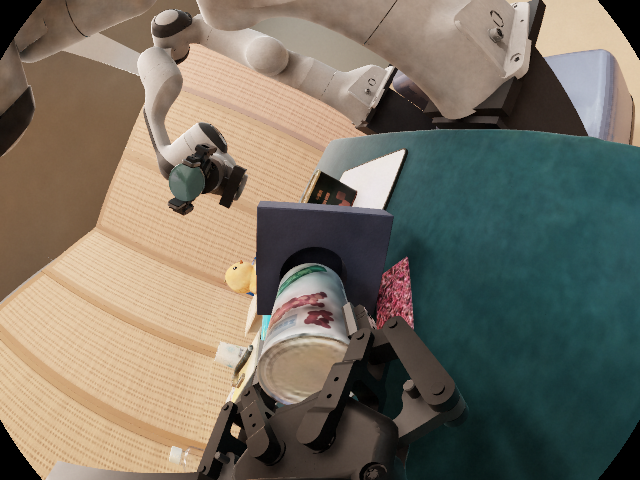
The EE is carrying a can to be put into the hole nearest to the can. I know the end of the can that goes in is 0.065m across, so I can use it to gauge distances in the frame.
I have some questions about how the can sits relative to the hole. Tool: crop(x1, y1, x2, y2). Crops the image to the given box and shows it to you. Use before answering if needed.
crop(170, 200, 390, 420)
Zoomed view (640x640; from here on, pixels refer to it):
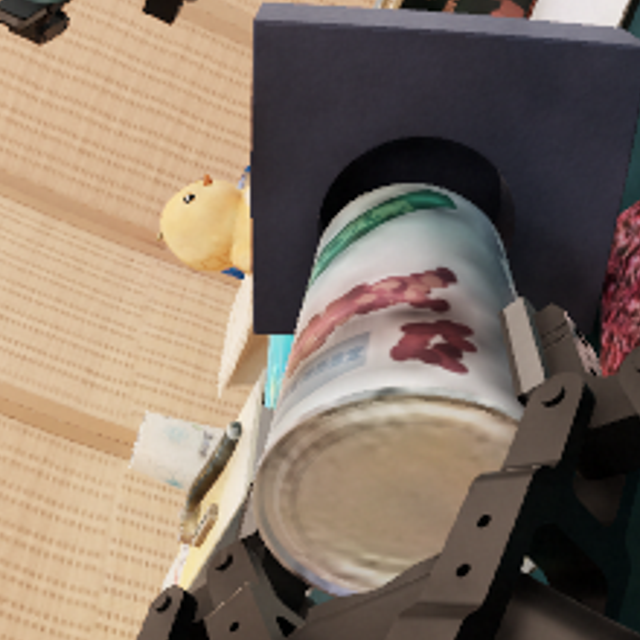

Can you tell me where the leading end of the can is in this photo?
(411,273)

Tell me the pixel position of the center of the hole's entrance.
(418,229)

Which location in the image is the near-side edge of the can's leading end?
(391,185)

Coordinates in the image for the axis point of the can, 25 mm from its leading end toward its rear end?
(411,309)

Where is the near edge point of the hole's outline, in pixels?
(398,139)

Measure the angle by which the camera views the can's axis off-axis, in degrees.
26.5

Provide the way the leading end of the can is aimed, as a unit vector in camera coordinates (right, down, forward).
[-0.03, -0.25, 0.97]

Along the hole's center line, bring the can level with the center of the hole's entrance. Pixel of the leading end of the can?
(407,254)

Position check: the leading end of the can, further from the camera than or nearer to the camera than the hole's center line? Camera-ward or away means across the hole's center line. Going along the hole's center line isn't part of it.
Further

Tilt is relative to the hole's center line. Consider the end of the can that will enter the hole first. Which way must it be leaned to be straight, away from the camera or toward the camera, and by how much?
Toward the camera, 6.4°

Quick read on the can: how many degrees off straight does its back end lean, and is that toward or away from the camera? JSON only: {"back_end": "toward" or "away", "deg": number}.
{"back_end": "toward", "deg": 6.4}

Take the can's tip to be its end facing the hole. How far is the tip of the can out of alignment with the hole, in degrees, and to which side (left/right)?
5.0 degrees, right

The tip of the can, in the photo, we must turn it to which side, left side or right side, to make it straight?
left
